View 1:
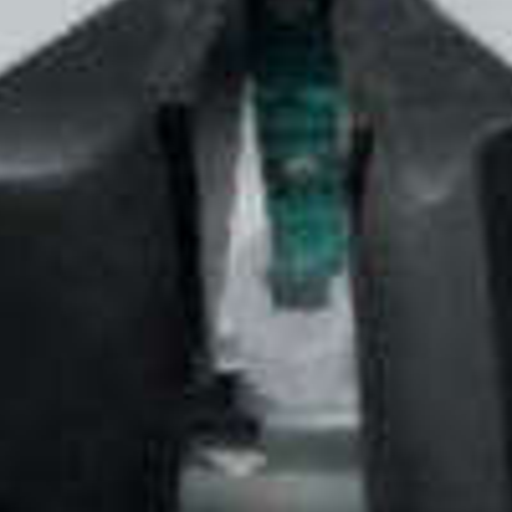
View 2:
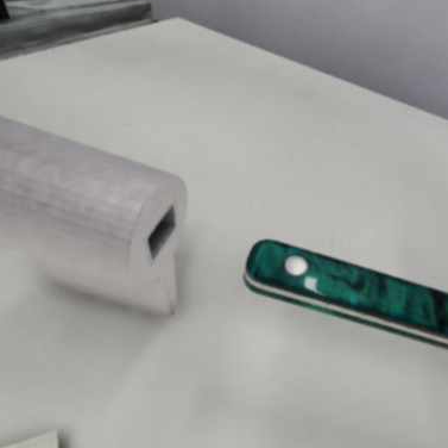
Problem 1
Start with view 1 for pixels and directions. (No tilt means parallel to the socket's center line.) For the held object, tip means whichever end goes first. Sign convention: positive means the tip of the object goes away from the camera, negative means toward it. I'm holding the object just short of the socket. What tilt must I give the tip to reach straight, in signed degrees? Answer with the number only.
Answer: -2

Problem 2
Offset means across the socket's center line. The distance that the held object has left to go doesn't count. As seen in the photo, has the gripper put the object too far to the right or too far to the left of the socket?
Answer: It has put it too far to the right.

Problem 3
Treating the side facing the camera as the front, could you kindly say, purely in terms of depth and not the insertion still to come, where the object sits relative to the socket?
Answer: In front of it

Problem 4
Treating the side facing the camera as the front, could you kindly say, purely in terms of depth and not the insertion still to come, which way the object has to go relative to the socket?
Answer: Toward the back
